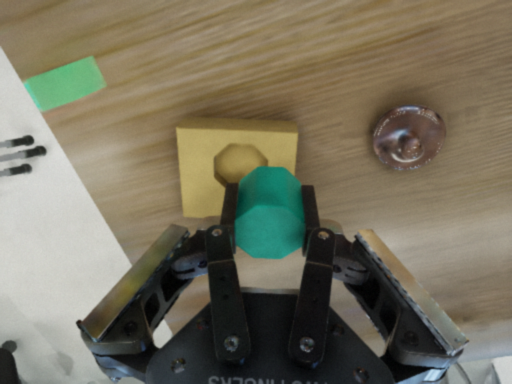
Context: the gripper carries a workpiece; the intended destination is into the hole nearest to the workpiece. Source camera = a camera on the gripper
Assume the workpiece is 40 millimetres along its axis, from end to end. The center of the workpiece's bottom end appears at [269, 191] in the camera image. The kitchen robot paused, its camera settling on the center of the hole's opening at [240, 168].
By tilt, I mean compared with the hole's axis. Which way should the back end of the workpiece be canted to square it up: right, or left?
It should be canted left.
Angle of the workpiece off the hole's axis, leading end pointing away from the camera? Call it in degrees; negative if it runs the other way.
-6
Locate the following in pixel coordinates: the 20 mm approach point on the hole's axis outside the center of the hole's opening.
[237, 180]
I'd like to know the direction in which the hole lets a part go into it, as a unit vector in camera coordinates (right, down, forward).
[0.05, -0.46, 0.89]
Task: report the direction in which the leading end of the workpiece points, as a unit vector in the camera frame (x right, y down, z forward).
[0.04, -0.56, 0.83]
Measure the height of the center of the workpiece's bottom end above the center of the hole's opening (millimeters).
33.8
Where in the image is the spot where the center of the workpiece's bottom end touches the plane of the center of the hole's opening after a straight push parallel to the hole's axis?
[270, 170]
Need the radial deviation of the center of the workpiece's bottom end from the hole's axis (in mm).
21.4
